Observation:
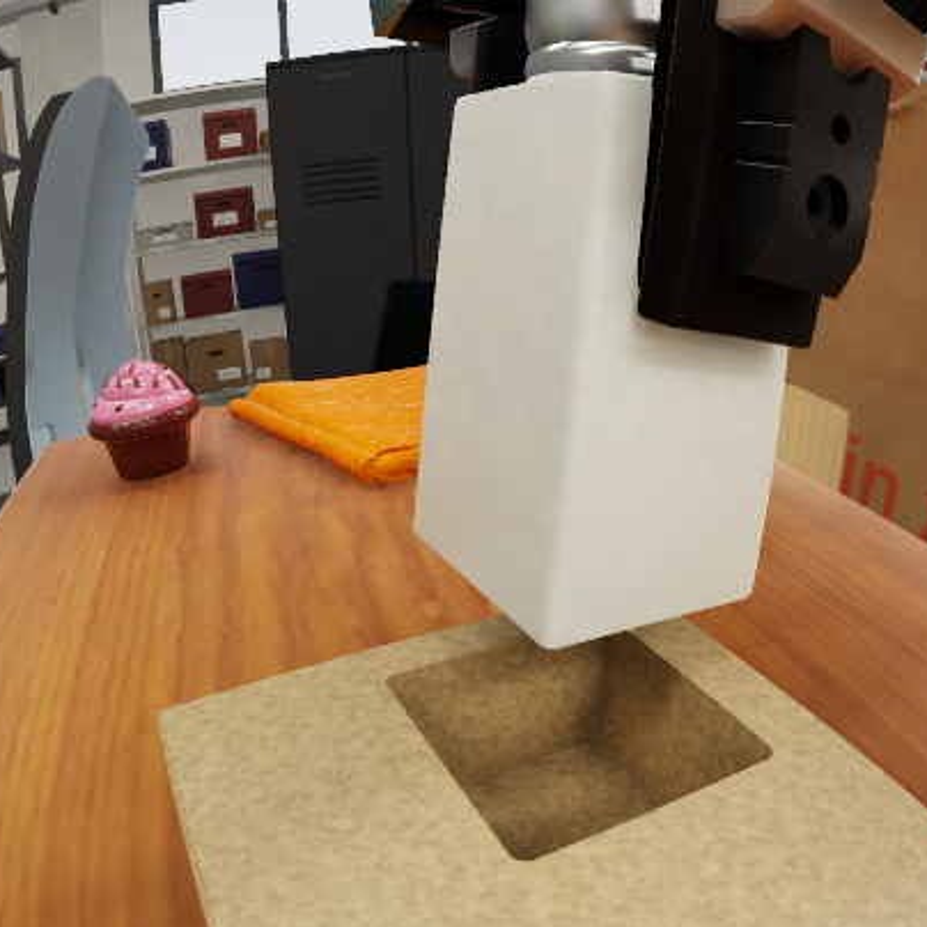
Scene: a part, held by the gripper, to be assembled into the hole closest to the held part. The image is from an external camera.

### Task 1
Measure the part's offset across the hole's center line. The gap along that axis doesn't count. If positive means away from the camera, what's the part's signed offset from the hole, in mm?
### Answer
+18.7 mm
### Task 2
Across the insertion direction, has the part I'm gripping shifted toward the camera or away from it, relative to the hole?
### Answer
It has shifted away from the camera.
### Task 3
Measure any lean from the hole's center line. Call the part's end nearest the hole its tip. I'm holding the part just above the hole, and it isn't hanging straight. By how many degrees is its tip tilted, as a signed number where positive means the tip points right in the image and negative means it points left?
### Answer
-4°
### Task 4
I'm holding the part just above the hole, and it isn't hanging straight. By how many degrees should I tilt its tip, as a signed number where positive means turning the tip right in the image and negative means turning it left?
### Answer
4°
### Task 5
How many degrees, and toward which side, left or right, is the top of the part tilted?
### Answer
4 degrees, right
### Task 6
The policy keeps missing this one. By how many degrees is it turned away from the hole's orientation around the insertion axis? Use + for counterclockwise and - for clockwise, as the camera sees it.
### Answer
2°
